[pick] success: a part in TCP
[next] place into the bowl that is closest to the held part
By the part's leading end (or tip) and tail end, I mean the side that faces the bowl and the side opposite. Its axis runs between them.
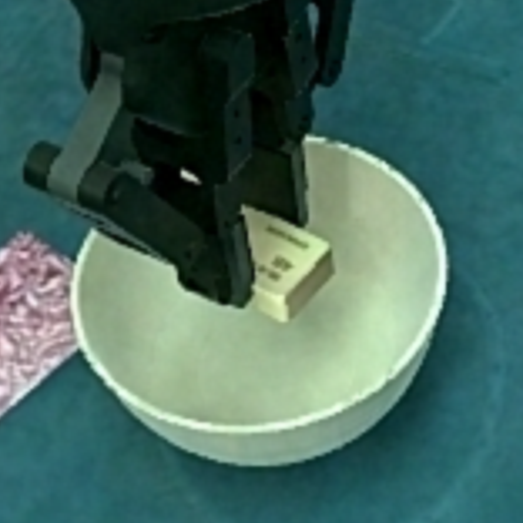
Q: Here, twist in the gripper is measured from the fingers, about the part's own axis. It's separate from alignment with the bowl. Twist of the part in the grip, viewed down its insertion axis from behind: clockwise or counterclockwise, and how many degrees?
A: Clockwise 7°

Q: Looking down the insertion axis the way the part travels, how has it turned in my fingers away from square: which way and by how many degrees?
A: Clockwise, 7 degrees
